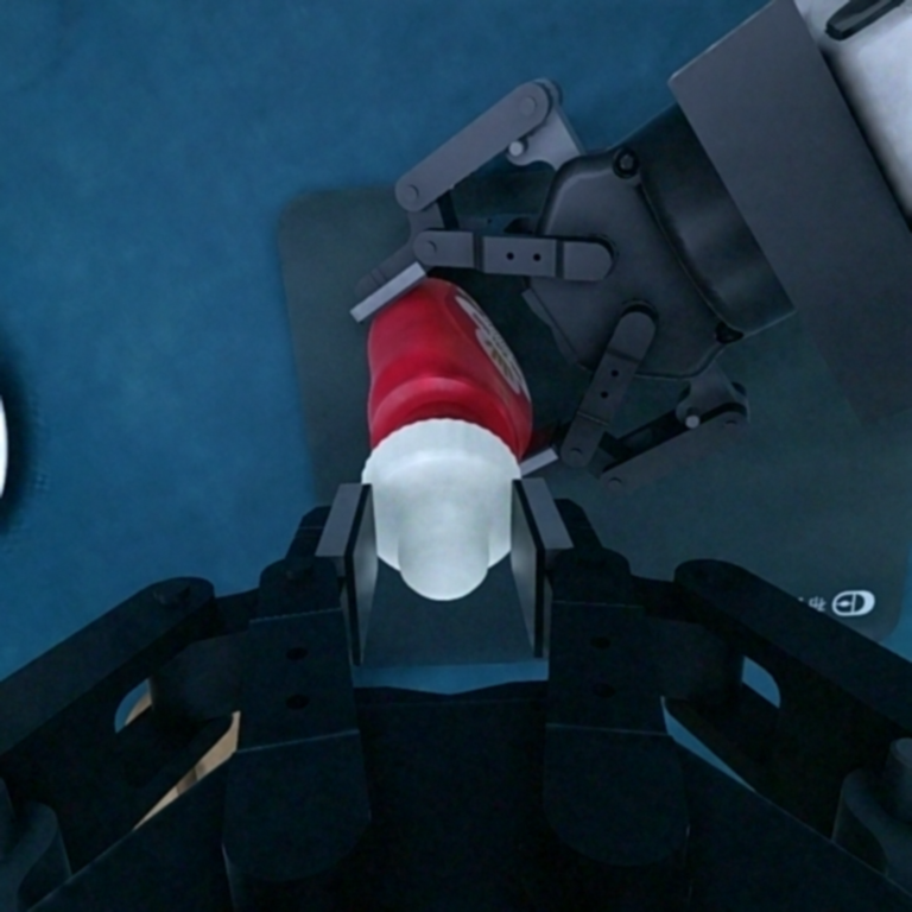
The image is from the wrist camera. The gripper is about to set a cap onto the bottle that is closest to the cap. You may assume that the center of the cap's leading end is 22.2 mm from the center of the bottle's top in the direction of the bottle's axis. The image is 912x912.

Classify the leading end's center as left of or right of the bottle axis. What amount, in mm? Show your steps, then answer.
Leading end at (441, 486), bottle at (441, 465)
Gap along the axis ≈ 22.2 mm
Pushed straight on, it lands at (445, 456)
Its miss has a component of 3.4 px right
Scale that way ≈ 3.66 px/mm
Offset = 3.4 / 3.66 = 0.9 mm
Answer: right, 0.9 mm
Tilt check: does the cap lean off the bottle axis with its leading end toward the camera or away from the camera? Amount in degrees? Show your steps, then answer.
If it were straight, the cap would be seen about 22° from end-on
It's seen about 36° from end-on
Its rear end leans 36 - 22 = 14° away from the camera, so its leading end points toward the camera
Answer: toward, 14°
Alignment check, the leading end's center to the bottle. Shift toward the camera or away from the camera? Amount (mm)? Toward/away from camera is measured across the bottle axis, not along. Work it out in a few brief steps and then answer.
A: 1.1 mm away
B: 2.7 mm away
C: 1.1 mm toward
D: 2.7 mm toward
Leading end at (441, 486), bottle at (441, 465)
Gap along the axis ≈ 22.2 mm
Pushed straight on, it lands at (445, 456)
Its miss has a component of 9.3 px toward the camera
Scale that way ≈ 3.44 px/mm
Offset = 9.3 / 3.44 = 2.7 mm
Answer: B
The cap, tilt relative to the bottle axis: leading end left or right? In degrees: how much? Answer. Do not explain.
left, 5°
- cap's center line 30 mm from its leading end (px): (444, 571)
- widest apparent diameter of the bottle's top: 110 px
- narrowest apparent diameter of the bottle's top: 102 px
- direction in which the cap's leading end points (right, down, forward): [-0.03, -0.55, 0.83]
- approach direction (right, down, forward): [0.03, -0.33, 0.94]
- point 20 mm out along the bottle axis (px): (437, 492)
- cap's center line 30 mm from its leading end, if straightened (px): (435, 541)
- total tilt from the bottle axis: 14°
